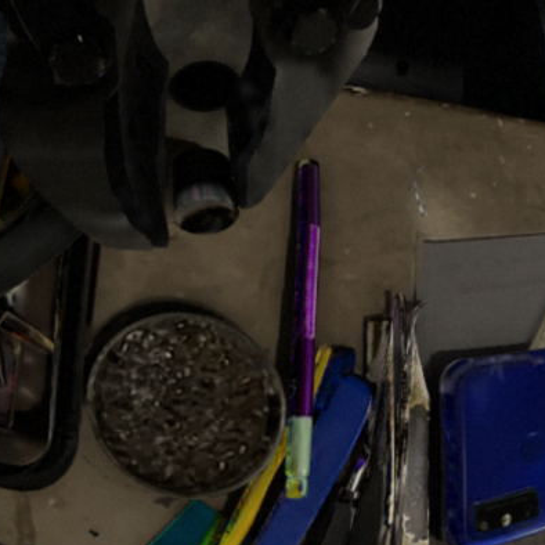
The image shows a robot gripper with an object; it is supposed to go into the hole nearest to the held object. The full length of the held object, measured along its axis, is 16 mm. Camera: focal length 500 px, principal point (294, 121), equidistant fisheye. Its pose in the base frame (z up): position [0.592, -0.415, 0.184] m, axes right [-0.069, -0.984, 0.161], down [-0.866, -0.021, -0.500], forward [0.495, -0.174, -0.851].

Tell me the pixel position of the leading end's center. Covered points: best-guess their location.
(200, 166)
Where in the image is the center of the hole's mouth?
(205, 87)
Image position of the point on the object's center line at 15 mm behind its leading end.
(205, 215)
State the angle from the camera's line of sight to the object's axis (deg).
45.2°
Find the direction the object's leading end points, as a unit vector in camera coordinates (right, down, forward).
[-0.21, -0.64, 0.74]
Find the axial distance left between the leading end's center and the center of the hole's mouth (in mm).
33.8 mm
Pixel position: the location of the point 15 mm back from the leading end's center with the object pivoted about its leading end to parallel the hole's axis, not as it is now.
(205, 217)
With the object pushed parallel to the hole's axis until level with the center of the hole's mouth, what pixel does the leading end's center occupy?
(193, 78)
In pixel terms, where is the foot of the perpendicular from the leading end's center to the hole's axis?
(215, 175)
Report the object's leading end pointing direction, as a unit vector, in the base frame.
[0.94, 0.09, -0.34]
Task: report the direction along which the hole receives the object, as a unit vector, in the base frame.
[0.96, 0.09, -0.28]
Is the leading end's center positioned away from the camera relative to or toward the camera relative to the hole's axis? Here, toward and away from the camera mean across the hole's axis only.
Toward
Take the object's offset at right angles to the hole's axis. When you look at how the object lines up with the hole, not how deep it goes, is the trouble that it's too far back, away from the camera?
No
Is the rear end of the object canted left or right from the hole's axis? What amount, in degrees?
Right, 0.3°
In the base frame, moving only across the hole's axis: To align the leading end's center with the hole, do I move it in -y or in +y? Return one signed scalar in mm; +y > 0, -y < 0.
-3.6
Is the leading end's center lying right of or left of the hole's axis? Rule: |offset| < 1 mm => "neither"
Left
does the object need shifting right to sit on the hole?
yes
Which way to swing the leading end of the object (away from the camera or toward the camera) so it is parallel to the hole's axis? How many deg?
Toward, 3.6°
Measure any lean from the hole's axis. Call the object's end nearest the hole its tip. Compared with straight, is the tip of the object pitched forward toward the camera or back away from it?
The tip is pitched back away from the camera.
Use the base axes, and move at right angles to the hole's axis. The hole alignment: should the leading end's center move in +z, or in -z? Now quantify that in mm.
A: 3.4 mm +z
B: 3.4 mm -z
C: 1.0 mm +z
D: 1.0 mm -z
B
